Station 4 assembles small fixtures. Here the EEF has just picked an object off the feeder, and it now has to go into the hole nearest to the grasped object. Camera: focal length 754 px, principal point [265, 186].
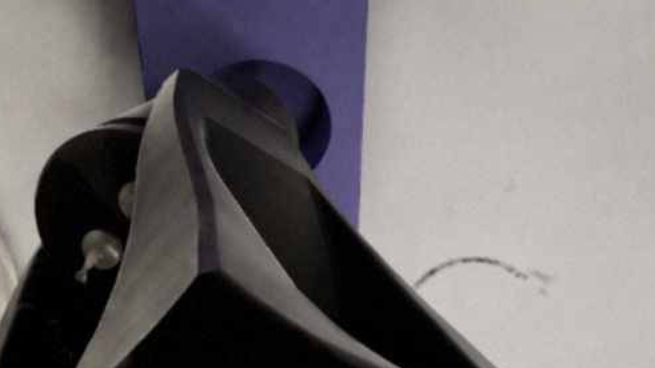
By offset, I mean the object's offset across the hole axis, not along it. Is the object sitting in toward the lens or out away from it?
in
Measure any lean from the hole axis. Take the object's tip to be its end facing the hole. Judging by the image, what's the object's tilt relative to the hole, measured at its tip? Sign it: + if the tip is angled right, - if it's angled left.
18°
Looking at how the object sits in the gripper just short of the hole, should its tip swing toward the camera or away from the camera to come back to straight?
Its tip should swing 13° toward the camera.
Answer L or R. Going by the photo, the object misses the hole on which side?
L
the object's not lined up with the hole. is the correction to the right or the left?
to the right
